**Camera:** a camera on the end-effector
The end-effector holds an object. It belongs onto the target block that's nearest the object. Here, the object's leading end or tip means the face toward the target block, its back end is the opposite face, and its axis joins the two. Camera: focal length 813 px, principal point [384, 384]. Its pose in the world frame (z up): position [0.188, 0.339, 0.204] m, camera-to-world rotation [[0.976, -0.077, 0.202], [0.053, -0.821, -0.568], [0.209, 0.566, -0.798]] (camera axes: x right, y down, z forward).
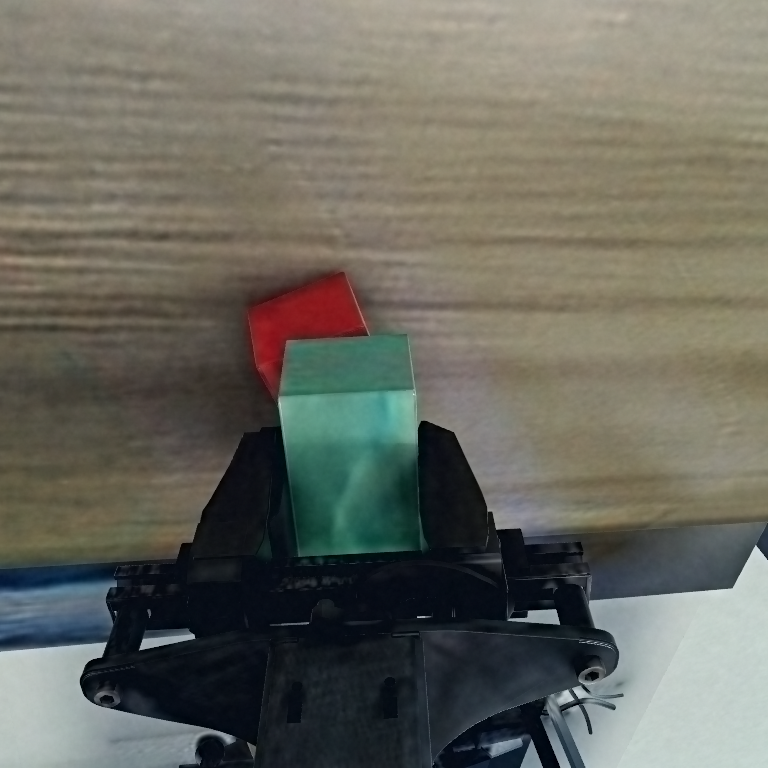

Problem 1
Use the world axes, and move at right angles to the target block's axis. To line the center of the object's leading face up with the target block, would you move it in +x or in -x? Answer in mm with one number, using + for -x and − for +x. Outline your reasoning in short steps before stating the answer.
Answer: Move right ≈ -0.7 mm, along [0.97, 0.25, 0.00]
Move away from the camera ≈ 2.8 mm, along [0.25, -0.97, 0.00]
x: -0.7 × 0.97 + 2.8 × 0.25 = 0.0 mm
Answer: 0.0

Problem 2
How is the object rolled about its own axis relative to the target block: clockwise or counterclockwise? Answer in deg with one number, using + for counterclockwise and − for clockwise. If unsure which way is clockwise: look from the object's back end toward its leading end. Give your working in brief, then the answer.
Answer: Across its leading end, its midline runs from [298, 442] to [412, 434]
Matched to the target block, that would run from [302, 455] to [409, 421]
So it's rolled about 17° clockwise
Answer: -17

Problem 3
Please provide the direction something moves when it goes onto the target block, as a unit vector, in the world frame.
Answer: [0.00, 0.00, -1.00]

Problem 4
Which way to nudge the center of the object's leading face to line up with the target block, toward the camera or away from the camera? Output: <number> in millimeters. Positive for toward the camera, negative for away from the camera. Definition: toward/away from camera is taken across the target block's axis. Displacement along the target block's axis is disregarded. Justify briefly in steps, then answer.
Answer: Leading end at [355, 438], target block at [350, 429]
Gap along the axis ≈ 7.7 mm
Pushed straight on, it lands at [350, 420]
Its miss has a component of 7.9 px toward the camera
Scale that way ≈ 2.84 px/mm
Offset = 7.9 / 2.84 = 2.8 mm
Answer: -2.8

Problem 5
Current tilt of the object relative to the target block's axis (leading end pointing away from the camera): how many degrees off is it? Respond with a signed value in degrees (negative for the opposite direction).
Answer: 9

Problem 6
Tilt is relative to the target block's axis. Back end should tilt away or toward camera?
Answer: away

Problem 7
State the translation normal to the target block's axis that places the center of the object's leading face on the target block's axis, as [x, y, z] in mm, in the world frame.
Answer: [0.0, -2.8, 0.0]

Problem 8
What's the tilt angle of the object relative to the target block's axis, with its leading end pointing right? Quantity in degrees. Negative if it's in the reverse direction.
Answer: 8

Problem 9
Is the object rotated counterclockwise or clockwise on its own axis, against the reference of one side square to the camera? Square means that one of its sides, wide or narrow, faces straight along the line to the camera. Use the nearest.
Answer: Counterclockwise

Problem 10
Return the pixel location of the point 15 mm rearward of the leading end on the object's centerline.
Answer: [355, 470]

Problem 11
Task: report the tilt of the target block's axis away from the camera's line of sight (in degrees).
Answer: 39

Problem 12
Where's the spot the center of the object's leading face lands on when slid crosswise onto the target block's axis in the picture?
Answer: [355, 446]

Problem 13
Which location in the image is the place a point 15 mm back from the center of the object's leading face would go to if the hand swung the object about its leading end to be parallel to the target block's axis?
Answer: [366, 475]
